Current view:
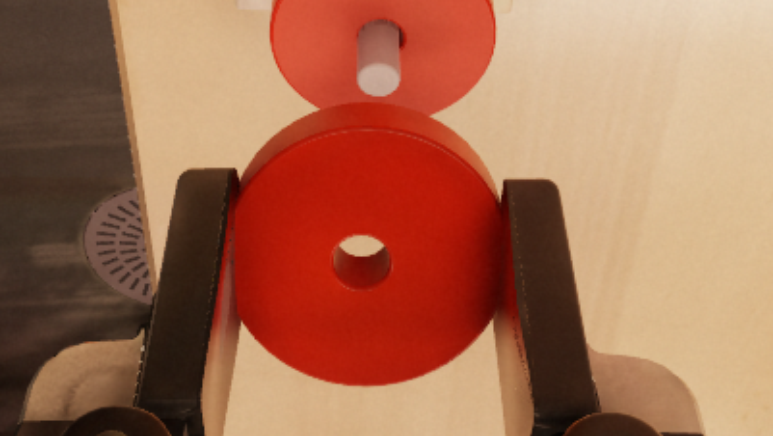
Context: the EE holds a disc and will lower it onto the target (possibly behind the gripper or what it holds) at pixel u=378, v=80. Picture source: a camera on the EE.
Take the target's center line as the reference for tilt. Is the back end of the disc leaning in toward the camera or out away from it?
toward
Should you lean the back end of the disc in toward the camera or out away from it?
away
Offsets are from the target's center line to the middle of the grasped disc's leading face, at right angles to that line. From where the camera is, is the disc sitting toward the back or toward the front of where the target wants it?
front
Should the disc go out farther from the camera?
Yes
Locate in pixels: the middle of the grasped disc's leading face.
[366, 230]
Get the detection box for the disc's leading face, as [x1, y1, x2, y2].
[230, 101, 502, 349]
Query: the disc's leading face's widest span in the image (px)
273
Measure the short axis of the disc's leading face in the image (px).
249
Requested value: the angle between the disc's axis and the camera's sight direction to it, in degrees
24
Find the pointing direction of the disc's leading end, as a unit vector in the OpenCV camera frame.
[-0.03, -0.35, 0.94]
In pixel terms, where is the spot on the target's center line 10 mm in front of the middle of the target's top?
[378, 122]
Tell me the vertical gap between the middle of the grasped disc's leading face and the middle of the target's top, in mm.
34.4
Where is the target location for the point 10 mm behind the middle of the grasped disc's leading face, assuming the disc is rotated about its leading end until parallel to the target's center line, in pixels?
[367, 286]
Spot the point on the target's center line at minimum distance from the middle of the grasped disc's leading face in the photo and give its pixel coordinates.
[380, 240]
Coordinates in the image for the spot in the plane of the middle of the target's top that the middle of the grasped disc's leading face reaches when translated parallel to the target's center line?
[366, 70]
